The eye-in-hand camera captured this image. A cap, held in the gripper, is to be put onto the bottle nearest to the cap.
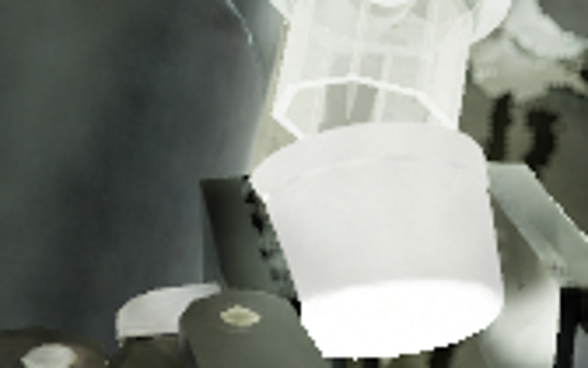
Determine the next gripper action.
Swing the cap's back end 15 degrees to the left, pivoting on its leading end. Move the cap 1.4 mm to the left and 2.6 mm further from the camera. Then push it straight on.
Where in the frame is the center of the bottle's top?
[362, 121]
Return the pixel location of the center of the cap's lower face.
[364, 175]
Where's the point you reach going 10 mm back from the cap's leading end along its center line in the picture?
[374, 249]
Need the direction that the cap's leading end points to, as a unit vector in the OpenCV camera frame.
[-0.04, -0.92, 0.39]
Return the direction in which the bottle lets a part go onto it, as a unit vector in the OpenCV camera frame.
[0.22, -0.92, 0.34]
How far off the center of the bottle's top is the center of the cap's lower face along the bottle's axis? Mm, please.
8.7 mm
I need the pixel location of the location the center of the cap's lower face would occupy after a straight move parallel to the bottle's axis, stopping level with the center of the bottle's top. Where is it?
[374, 114]
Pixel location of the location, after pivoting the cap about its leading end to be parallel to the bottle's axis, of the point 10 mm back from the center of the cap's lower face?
[352, 248]
